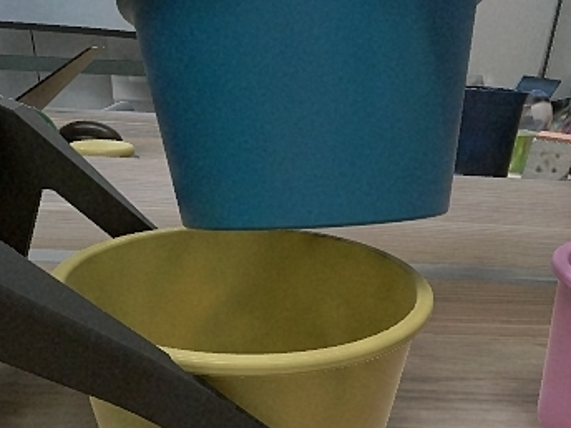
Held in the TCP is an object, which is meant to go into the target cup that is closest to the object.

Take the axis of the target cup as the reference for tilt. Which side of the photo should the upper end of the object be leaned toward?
The right.

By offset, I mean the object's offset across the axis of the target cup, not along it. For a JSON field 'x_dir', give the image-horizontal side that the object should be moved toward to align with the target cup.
left

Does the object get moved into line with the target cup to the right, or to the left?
left

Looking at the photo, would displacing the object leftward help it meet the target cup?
Yes

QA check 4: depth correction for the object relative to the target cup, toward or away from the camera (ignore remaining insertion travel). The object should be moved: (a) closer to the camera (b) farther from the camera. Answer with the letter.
a

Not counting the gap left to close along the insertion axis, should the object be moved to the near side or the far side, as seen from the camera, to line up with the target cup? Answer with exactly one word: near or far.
near

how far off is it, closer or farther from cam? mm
farther, 14.0 mm

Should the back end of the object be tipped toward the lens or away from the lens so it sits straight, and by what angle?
Toward the lens, 11°

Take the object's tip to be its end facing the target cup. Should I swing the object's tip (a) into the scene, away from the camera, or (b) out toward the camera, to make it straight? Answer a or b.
a
